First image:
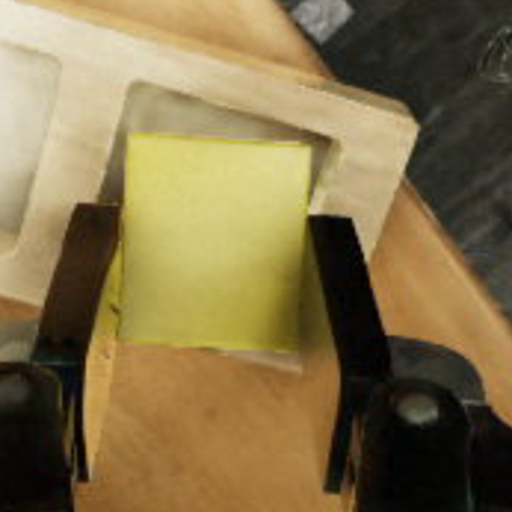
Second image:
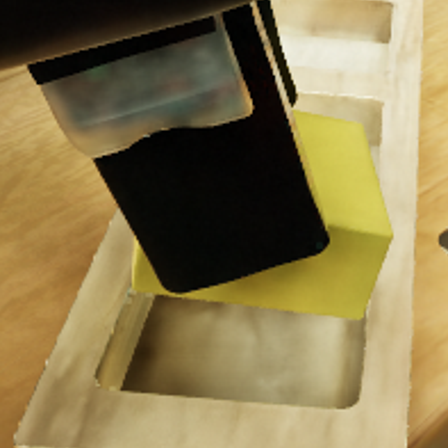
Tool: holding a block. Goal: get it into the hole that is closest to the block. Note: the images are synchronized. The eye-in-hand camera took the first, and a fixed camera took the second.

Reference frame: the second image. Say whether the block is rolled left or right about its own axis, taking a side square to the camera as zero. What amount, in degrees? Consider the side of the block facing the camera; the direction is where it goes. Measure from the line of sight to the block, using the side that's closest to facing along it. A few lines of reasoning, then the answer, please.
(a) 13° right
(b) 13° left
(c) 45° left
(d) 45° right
Across its leading end, its midline runs from [133, 227] to [349, 259]
Square to the camera, that would run from [137, 212] to [350, 274]
So it's rolled about 13° right
=> a
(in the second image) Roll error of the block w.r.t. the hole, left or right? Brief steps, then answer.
Across its leading end, its midline runs from [133, 227] to [349, 259]
Matched to the hole, that would run from [137, 212] to [350, 274]
So it's rolled about 13° right
=> Right
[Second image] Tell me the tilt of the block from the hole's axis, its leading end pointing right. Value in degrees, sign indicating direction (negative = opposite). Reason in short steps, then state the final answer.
Leading end at [245, 244]
10 mm back along its center line: [261, 189]
If it were straight, that would be at [243, 187]
The difference has a component of 17.7 px right
At about 7.19 px/mm, that's 17.7 / 7.19 = 2.5 mm
Its tail end leans asin(2.5 / 10) = 14° that way, so its leading end points left
=> -14
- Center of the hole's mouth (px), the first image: [207, 209]
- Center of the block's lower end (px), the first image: [210, 232]
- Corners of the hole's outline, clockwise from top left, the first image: [129, 76], [346, 140], [278, 331], [73, 275]
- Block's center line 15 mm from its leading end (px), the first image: [213, 241]
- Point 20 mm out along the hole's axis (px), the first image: [207, 247]
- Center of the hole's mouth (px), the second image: [246, 308]
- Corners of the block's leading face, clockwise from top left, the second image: [136, 171], [337, 205], [363, 322], [130, 293]
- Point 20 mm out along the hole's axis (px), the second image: [242, 204]
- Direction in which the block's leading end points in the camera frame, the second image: [-0.31, 0.71, 0.63]
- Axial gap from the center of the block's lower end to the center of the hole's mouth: 13.2 mm
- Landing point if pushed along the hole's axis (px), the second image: [248, 310]
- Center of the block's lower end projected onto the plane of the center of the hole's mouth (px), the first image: [210, 208]
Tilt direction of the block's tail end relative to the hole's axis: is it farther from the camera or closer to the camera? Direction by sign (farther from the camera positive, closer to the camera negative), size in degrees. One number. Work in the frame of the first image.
-14
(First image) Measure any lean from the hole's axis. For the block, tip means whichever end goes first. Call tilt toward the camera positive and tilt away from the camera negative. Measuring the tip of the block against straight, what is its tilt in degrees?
-14°
